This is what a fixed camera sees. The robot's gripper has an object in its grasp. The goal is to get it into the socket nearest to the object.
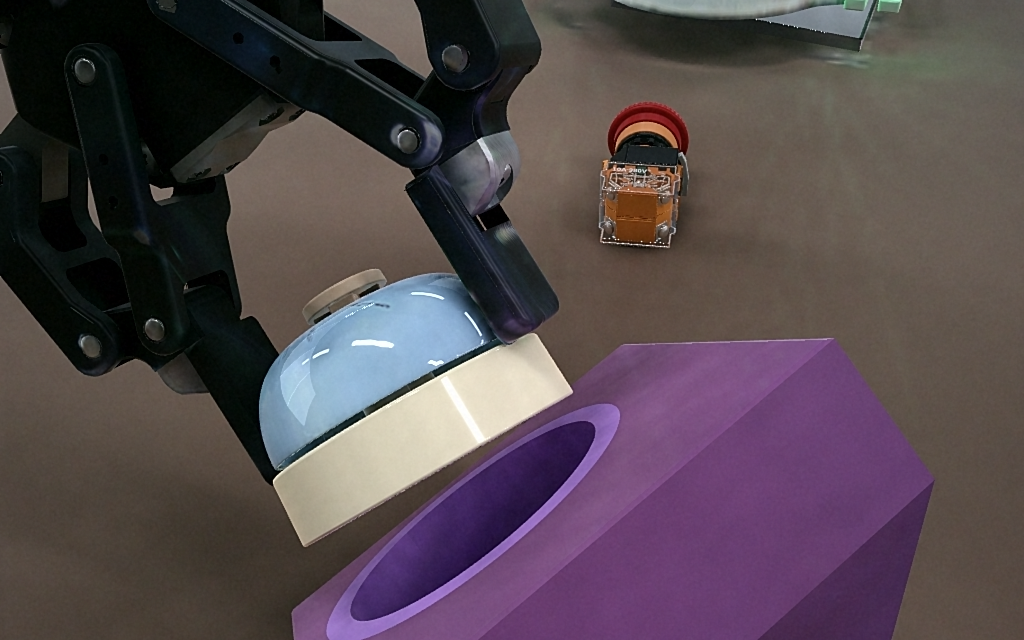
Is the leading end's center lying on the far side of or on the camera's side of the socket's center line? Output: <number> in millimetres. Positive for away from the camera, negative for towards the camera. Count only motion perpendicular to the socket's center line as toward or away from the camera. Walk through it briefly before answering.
Leading end at [441, 469], socket at [472, 515]
Gap along the axis ≈ 13.7 mm
Pushed straight in, it lands at [478, 517]
Its miss has a component of 6.0 px towards the camera
Scale that way ≈ 1.03 px/mm
Offset = 6.0 / 1.03 = 5.8 mm
Final answer: -5.8
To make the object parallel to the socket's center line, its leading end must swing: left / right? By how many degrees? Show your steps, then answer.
Leading end at [441, 469]
30 mm back along its center line: [374, 349]
If it were straight, that would be at [357, 359]
The difference has a component of 19.9 px right
At about 4.63 px/mm, that's 19.9 / 4.63 = 4.3 mm
Its rear end leans asin(4.3 / 30) = 8° that way, so its leading end points left
Final answer: right, 8°
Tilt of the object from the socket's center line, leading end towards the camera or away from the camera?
towards
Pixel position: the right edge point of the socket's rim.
[589, 422]
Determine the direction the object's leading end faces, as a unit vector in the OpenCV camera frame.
[0.50, 0.86, -0.09]
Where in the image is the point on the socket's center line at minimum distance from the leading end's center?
[435, 467]
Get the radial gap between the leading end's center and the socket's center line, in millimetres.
5.8 mm
